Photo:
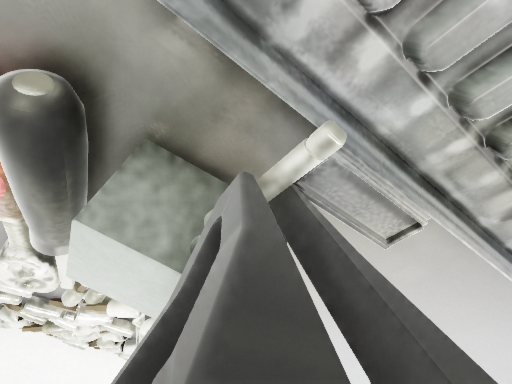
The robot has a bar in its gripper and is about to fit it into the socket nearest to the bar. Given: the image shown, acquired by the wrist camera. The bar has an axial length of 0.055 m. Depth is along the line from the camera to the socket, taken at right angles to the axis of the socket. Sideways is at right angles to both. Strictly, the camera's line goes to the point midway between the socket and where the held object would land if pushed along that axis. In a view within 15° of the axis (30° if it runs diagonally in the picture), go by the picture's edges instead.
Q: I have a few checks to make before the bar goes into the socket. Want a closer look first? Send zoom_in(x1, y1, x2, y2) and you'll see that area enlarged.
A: zoom_in(110, 90, 330, 310)
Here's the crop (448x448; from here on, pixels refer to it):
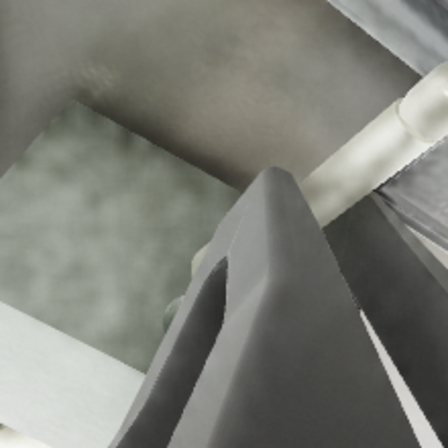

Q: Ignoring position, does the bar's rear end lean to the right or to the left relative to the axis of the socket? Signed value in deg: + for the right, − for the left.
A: 9

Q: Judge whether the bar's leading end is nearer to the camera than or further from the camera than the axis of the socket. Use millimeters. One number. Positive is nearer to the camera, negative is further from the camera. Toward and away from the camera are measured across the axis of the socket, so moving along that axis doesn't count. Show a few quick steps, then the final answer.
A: Leading end at [218, 279], socket at [210, 331]
Gap along the axis ≈ 1.7 mm
Pushed straight in, it lands at [215, 284]
Its miss has a component of 40.6 px further from the camera
Scale that way ≈ 5.11 px/mm
Offset = 40.6 / 5.11 = 7.9 mm
Final answer: -7.9

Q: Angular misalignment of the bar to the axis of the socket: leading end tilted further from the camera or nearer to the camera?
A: further
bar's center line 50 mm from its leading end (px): [421, 109]
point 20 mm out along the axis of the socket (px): [260, 265]
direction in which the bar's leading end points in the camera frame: [-0.54, 0.46, 0.70]
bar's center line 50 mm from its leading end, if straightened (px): [371, 58]
